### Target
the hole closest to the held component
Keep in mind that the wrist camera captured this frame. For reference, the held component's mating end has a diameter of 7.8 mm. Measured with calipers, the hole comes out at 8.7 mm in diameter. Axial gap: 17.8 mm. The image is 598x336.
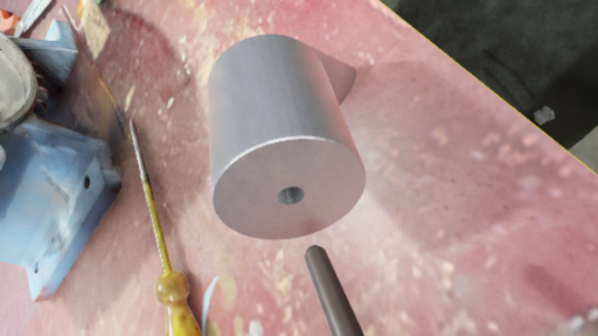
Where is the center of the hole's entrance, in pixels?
(291, 196)

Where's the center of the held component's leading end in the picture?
(312, 249)

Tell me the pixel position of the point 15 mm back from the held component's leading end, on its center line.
(330, 294)

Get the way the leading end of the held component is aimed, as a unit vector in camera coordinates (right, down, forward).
[-0.30, -0.65, 0.69]

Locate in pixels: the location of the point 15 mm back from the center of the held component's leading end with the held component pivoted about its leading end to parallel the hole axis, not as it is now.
(323, 297)

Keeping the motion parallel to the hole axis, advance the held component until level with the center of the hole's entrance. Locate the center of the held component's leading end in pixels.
(301, 202)

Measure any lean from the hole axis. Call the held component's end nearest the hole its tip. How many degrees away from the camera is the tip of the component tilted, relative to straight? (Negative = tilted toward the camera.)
2°

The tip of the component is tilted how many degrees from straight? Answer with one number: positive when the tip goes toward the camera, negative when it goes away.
-2°

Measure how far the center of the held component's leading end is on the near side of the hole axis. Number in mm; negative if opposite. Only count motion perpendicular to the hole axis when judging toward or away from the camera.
-4.3

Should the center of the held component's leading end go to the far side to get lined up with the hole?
No

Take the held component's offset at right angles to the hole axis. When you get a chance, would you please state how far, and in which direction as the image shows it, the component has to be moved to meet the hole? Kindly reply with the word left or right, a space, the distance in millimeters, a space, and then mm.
left 2.9 mm

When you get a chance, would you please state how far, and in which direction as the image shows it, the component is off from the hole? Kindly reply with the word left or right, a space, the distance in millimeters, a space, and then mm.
right 2.9 mm

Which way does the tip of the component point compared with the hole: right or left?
Left

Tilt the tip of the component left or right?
Right
